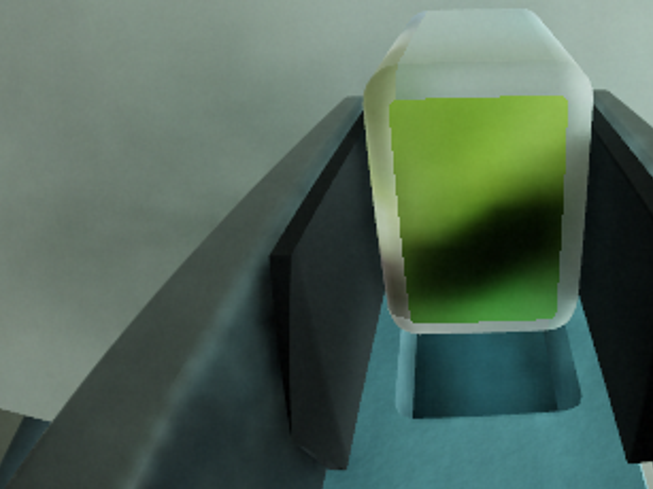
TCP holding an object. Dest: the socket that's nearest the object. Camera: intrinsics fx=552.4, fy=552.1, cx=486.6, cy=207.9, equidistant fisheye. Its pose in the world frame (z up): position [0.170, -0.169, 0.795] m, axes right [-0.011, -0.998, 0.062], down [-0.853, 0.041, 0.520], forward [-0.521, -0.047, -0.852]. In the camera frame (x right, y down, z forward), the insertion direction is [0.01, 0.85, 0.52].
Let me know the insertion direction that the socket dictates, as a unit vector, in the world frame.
[-1.00, 0.00, 0.00]
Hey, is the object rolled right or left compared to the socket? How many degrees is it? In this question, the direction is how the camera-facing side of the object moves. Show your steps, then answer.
Across its leading end, its midline runs from (412, 245) to (547, 241)
Matched to the socket, that would run from (412, 246) to (546, 240)
So it's rolled about 1° left
Answer: left, 1°
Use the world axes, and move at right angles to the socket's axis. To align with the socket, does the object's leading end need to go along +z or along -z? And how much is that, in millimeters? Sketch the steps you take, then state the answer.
Move right ≈ 0.0 mm, along [0.00, -1.00, 0.04]
Move farther from the camera ≈ 1.9 mm, along [0.00, -0.04, -1.00]
z: 0.0 × 0.04 + 1.9 × -1.0 = -1.9 mm
Answer: -z, 1.9 mm
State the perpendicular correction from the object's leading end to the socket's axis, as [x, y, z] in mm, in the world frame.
[0.0, 0.0, -1.9]
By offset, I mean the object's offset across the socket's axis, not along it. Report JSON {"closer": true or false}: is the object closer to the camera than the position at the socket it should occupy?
{"closer": true}
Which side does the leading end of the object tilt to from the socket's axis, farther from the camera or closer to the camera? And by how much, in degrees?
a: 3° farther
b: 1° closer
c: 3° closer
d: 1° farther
c
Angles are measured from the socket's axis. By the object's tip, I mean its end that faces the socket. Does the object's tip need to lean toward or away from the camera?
It needs to lean away from the camera.
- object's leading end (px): (480, 243)
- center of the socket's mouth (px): (481, 302)
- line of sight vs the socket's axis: 49°
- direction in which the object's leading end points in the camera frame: [0.02, 0.88, 0.47]
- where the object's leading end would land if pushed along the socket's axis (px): (481, 307)
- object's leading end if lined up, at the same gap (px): (479, 238)
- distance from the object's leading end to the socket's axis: 1.9 mm
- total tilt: 3°
